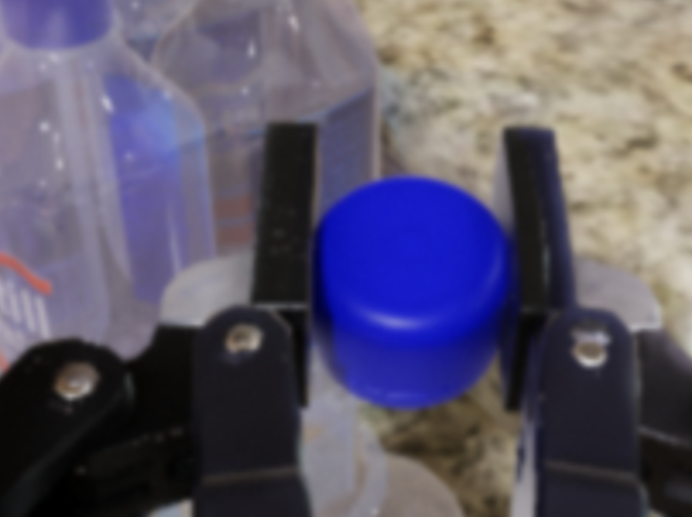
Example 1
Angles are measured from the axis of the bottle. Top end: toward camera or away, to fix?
away
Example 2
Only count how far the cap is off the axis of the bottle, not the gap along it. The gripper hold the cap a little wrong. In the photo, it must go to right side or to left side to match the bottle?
Left side
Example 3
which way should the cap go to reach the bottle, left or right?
left
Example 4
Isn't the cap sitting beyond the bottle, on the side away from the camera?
Yes
